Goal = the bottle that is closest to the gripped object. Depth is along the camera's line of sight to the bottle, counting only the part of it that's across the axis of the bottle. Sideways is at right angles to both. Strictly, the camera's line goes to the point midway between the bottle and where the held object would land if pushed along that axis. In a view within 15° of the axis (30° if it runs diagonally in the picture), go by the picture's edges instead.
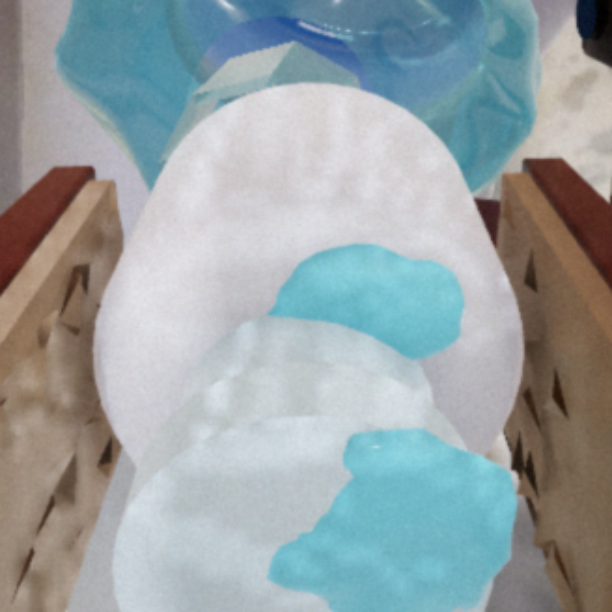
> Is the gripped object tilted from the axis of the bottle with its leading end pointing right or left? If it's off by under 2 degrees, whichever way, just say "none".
left
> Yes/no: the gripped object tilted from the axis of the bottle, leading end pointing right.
no
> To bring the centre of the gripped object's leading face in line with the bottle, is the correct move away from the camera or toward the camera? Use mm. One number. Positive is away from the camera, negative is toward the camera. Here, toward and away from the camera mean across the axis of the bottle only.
5.0
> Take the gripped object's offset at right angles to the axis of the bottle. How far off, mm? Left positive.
-7.6 mm
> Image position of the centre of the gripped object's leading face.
(312, 240)
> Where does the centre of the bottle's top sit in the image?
(261, 177)
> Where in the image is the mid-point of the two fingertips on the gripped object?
(312, 290)
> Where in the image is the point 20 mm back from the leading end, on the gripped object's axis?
(310, 365)
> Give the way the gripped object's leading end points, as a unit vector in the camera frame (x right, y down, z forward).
[-0.04, -0.31, 0.95]
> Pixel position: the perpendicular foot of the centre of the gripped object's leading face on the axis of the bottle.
(220, 255)
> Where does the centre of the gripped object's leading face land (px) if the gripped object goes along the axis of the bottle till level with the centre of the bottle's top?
(334, 164)
